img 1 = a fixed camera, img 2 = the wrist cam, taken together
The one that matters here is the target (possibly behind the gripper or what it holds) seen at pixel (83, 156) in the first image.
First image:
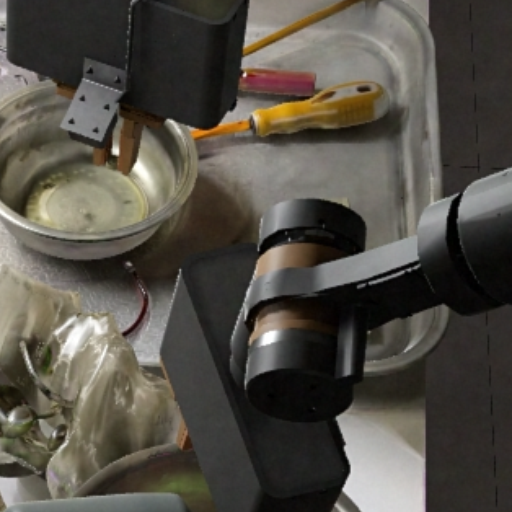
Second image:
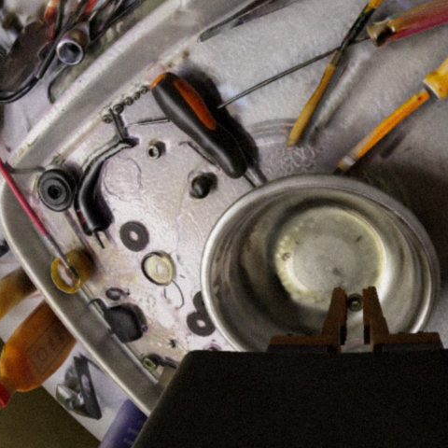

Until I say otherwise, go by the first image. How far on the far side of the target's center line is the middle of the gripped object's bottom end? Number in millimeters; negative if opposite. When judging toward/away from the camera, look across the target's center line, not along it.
-8.7

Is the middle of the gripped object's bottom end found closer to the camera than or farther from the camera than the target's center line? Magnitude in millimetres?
Closer, 8.7 mm
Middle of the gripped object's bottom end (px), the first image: (113, 164)
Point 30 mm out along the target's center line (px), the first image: (85, 121)
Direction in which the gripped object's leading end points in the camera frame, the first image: [-0.04, 0.71, 0.70]
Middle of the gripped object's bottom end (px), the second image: (355, 300)
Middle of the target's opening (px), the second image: (318, 297)
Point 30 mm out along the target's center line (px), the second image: (314, 329)
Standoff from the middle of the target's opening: 3.0 mm
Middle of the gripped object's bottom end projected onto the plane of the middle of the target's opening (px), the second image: (354, 297)
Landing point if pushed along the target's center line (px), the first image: (113, 168)
